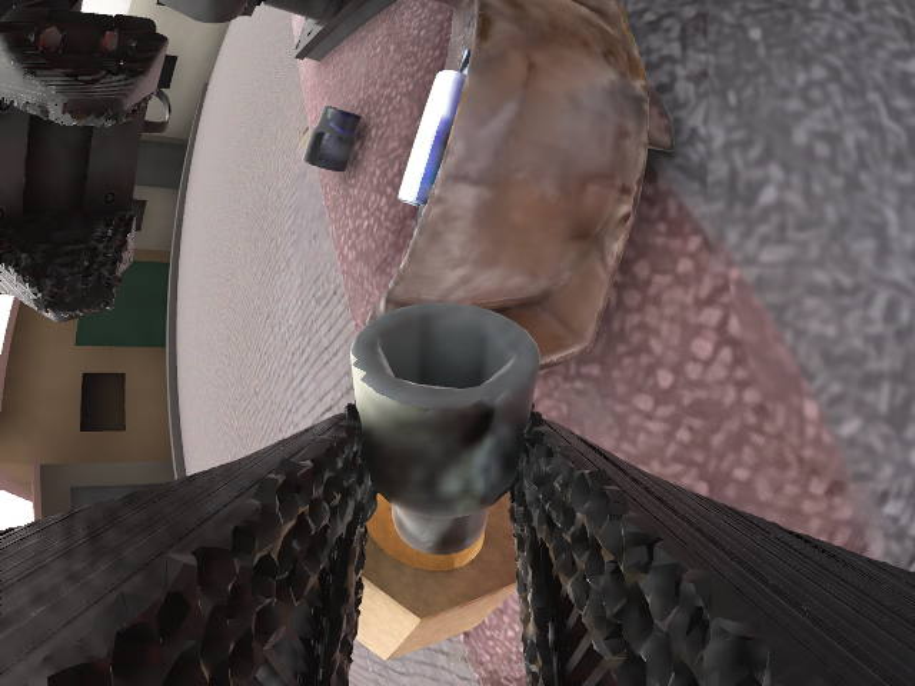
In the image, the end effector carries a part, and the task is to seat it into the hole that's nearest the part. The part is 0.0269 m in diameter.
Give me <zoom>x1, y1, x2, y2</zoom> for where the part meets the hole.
<zoom>170, 146, 710, 686</zoom>
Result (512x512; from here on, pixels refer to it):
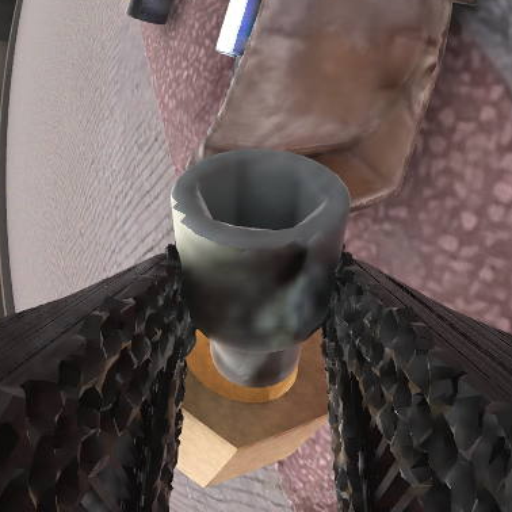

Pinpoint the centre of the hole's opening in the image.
(241, 349)

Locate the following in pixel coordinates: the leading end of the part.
(255, 351)

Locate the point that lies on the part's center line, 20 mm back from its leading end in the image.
(257, 291)

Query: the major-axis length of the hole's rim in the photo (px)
124 px

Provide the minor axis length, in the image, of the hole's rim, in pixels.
89 px

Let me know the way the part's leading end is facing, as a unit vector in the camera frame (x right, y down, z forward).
[-0.05, 0.85, 0.53]

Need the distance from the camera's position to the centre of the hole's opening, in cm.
10.3 cm

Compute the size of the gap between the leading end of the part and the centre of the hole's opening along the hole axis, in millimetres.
11.0 mm

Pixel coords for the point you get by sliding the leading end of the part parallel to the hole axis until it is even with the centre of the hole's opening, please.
(239, 378)

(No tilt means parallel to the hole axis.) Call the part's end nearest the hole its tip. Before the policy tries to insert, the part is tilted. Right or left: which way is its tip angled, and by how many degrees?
Right, 16 degrees

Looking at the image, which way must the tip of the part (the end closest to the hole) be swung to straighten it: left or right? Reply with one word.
left

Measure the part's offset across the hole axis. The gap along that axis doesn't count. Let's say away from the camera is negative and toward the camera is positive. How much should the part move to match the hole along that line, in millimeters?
-8.4 mm

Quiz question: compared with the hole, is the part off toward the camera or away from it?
Toward it

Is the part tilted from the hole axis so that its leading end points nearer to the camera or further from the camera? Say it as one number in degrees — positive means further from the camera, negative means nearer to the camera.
12

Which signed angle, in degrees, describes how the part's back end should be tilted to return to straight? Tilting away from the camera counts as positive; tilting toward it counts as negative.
+12°

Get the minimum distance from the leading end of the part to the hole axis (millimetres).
9.0 mm
